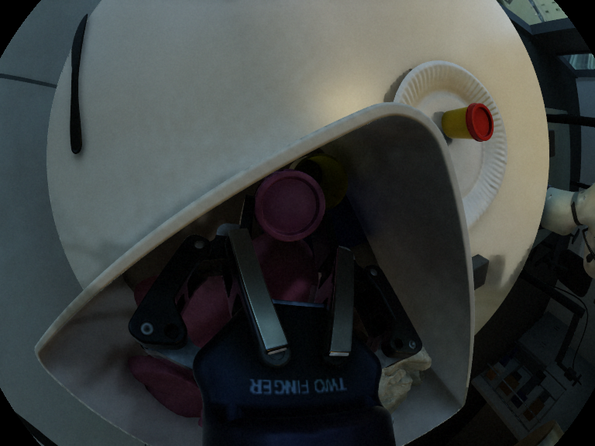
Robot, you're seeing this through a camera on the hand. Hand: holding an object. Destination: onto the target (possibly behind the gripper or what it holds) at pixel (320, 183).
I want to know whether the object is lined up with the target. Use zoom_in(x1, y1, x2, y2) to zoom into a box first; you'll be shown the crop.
zoom_in(190, 80, 390, 280)
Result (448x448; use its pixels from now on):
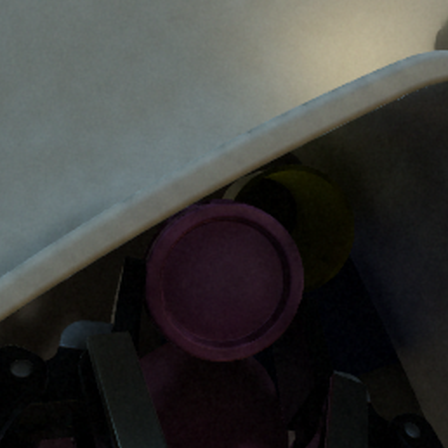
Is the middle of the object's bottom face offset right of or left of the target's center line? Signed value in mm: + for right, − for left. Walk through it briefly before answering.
Leading end at [220, 279], target at [292, 230]
Gap along the axis ≈ 14.9 mm
Pushed straight on, it lands at [215, 269]
Its miss has a component of 77.3 px left
Scale that way ≈ 2.96 px/mm
Offset = 77.3 / 2.96 = 26.1 mm
=> -26.1
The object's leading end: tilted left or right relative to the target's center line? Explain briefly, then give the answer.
Leading end at [220, 279]
10 mm back along its center line: [227, 284]
If it were straight, that would be at [224, 287]
The difference has a component of 2.9 px right
At about 3.47 px/mm, that's 2.9 / 3.47 = 0.8 mm
Its rear end leans asin(0.8 / 10) = 5° that way, so its leading end points left
=> Left
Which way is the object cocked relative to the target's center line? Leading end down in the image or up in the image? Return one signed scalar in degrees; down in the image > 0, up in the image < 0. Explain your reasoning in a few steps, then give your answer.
Leading end at [220, 279]
10 mm back along its center line: [227, 284]
If it were straight, that would be at [224, 287]
The difference has a component of 3.0 px up in the image
At about 3.38 px/mm, that's 3.0 / 3.38 = 0.9 mm
Its rear end leans asin(0.9 / 10) = 5° that way, so its leading end points down in the image
=> 5
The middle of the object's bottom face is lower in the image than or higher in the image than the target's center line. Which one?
Lower
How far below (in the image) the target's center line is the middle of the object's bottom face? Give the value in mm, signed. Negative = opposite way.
12.5
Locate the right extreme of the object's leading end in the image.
[297, 275]
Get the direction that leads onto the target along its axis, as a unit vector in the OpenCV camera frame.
[-0.16, -0.30, 0.94]
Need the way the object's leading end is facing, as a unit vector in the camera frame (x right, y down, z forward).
[-0.24, -0.21, 0.95]
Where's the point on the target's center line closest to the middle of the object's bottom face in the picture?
[304, 237]
